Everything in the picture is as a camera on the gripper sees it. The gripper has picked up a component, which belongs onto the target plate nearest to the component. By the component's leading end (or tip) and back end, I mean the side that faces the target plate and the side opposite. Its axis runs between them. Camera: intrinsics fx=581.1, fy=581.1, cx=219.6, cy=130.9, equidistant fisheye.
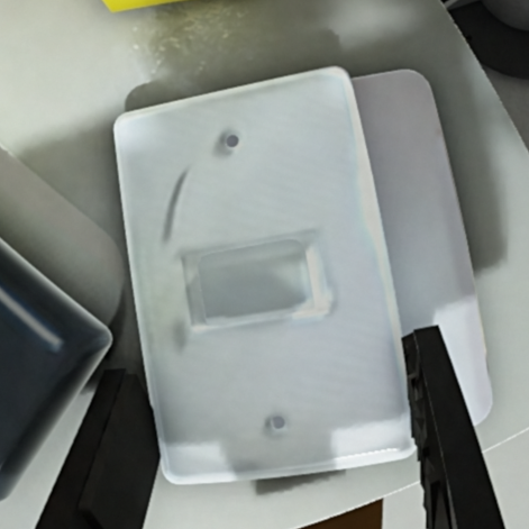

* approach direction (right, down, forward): [0.09, 0.25, 0.96]
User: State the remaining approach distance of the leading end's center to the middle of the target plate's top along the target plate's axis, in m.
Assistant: Can't tell exactly from nearly end-on: probably 0.0000 to 0.0150 m. A side view would settle it.
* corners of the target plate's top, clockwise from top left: (218,100), (425,64), (496,421), (280,470)
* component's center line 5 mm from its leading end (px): (254,281)
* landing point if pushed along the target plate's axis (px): (258,280)
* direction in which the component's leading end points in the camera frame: [0.24, 0.24, 0.94]
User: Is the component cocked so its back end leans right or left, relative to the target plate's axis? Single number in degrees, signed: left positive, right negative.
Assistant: +8
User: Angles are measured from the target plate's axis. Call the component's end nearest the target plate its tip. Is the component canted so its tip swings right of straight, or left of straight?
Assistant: Right
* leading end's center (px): (258,281)
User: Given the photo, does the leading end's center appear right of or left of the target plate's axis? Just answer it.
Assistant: left
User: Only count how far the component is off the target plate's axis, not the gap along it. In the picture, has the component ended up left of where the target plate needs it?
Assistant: Yes
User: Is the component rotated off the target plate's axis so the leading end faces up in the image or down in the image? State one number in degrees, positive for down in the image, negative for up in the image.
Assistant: 0
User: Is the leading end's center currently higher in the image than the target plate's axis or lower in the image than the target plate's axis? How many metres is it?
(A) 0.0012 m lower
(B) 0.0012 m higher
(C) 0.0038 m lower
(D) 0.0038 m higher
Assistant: C
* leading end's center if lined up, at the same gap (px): (367,264)
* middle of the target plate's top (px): (362,265)
